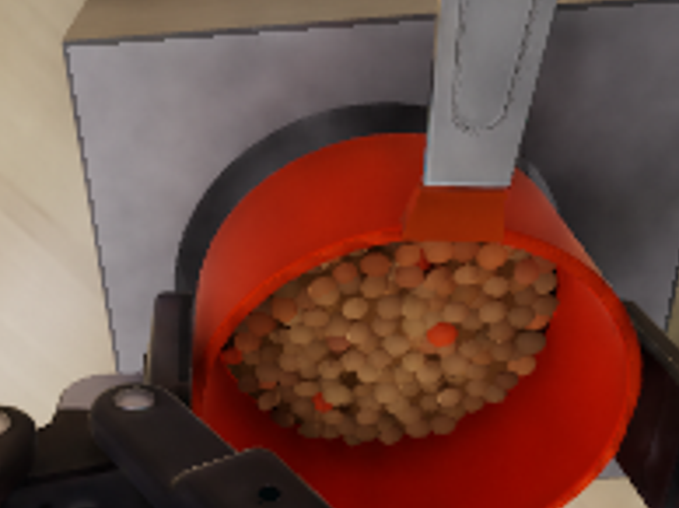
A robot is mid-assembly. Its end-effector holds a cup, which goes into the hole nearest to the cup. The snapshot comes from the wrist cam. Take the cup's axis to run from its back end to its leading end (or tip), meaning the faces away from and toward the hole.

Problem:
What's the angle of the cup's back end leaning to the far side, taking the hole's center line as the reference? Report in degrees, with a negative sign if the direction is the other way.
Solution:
4
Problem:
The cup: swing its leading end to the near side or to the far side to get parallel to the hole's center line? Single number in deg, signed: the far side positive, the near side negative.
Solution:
4
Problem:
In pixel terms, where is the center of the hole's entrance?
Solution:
[368, 290]
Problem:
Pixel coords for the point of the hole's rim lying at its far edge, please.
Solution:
[409, 435]
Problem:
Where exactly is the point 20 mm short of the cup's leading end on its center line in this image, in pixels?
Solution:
[398, 366]
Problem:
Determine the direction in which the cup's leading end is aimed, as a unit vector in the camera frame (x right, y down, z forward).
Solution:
[-0.01, -0.57, 0.82]
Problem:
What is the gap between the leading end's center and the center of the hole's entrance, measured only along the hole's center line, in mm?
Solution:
6 mm
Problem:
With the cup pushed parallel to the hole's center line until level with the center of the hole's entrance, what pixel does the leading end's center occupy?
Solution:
[376, 285]
